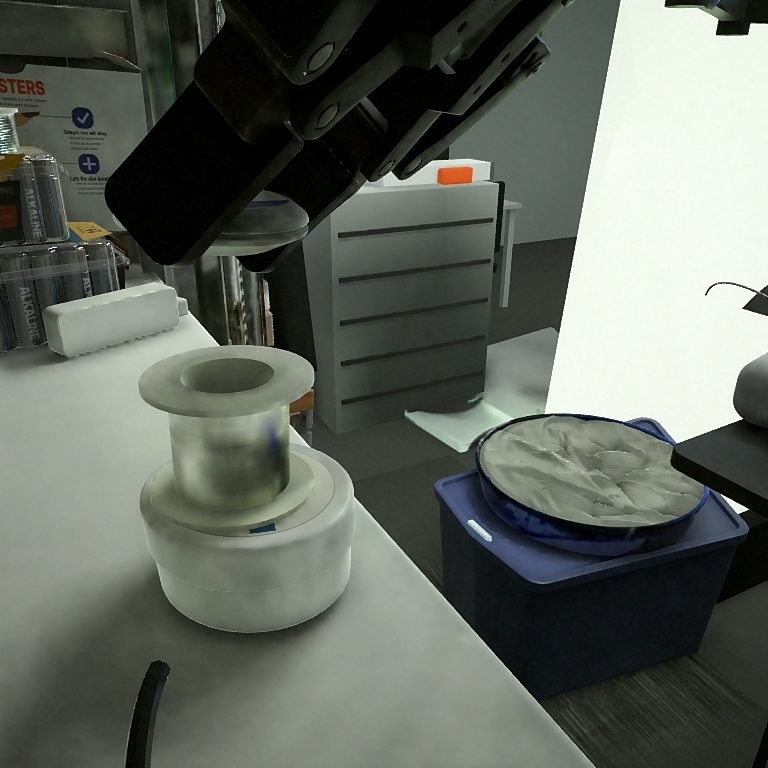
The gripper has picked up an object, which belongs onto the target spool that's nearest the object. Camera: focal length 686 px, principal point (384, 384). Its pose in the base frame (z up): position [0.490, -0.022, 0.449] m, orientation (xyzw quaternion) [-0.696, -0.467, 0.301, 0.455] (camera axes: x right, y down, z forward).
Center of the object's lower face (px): (214, 242)
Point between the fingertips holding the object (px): (186, 247)
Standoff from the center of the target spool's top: 34 mm
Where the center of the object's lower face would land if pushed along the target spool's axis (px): (226, 374)
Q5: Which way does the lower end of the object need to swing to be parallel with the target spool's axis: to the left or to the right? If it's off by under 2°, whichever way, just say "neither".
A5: Right
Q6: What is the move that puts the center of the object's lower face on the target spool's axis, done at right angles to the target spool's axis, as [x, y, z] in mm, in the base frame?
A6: [-0.1, 0.2, 0.0]
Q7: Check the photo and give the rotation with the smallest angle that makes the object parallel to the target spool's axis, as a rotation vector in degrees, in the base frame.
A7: [5, -1, 0]
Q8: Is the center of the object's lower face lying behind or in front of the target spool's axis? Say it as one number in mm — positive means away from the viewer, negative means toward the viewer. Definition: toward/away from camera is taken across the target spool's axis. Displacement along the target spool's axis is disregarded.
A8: 0
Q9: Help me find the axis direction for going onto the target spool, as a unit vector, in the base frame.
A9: [0.00, 0.00, -1.00]
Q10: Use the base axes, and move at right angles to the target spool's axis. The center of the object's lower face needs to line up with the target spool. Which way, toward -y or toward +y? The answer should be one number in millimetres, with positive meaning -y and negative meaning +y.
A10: 0
